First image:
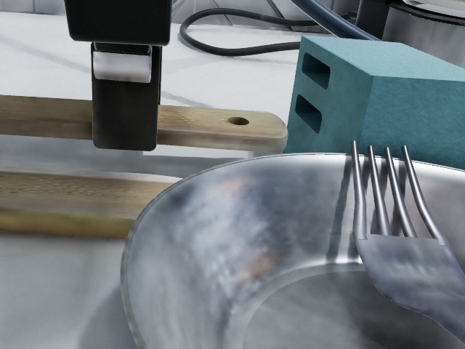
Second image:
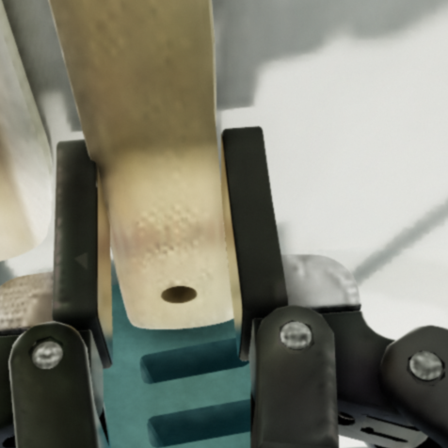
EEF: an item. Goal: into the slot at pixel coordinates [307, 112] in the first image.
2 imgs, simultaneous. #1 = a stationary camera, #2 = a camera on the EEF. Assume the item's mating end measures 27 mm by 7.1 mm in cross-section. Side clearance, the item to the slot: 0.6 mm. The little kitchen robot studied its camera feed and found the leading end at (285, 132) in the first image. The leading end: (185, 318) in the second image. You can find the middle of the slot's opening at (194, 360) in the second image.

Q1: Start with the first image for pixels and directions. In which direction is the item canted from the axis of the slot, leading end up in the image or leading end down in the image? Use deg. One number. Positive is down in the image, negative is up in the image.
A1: 1.3
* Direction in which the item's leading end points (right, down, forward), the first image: [0.99, 0.04, 0.16]
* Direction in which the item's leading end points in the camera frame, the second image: [0.09, 0.48, 0.87]
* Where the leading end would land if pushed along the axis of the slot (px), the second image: (190, 331)
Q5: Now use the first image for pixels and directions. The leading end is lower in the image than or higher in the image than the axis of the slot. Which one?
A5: Lower
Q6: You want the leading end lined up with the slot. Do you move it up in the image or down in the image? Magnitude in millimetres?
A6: Up, 8 mm
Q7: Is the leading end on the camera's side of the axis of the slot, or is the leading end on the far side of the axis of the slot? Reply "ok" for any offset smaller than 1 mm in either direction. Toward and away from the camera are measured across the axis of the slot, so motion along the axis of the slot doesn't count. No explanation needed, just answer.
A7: Far side
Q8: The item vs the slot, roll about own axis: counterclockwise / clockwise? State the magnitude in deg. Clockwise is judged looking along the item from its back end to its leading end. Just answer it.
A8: Clockwise, 3.9 degrees
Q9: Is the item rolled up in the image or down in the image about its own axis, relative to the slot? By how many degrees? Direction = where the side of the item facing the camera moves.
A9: Down, 3.9 degrees
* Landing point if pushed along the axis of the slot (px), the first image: (304, 132)
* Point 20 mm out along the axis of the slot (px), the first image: (258, 110)
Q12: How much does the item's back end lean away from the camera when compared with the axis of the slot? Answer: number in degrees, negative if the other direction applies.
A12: 4.9
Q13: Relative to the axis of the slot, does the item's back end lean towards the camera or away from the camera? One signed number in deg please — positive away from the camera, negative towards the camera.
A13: 4.9
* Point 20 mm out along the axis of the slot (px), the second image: (182, 326)
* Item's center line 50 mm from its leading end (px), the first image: (155, 124)
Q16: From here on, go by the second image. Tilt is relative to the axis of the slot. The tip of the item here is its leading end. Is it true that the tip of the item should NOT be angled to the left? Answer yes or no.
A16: yes
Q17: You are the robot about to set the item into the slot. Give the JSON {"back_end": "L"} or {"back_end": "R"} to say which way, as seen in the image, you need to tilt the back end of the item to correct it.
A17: {"back_end": "L"}
